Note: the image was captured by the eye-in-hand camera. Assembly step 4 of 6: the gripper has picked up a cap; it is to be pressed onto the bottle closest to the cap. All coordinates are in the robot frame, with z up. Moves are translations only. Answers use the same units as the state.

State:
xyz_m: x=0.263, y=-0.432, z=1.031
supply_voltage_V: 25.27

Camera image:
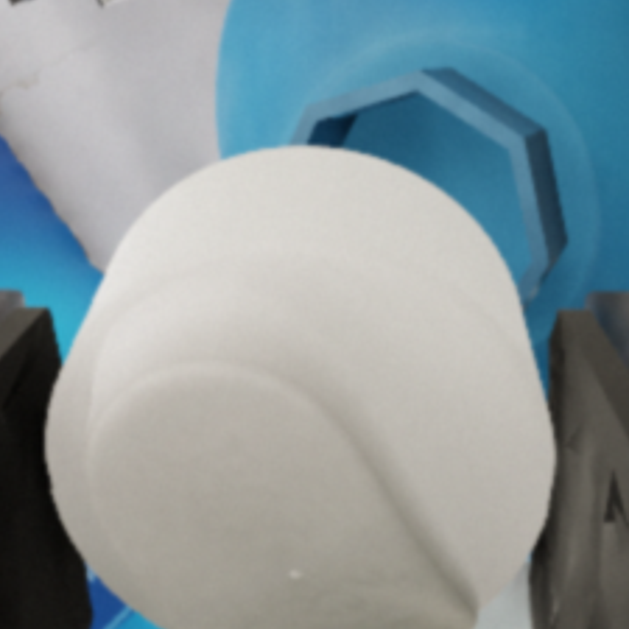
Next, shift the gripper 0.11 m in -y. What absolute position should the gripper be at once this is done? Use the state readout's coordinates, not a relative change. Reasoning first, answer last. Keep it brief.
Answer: Now at x=0.263, y=-0.432, z=1.031
Move by x=0.000, y=-0.110, z=0.000
x: 0.263 + 0.000 = 0.263
y: -0.432 - 0.110 = -0.542
z: 1.031 + 0.000 = 1.031
Final answer: x=0.263, y=-0.542, z=1.031
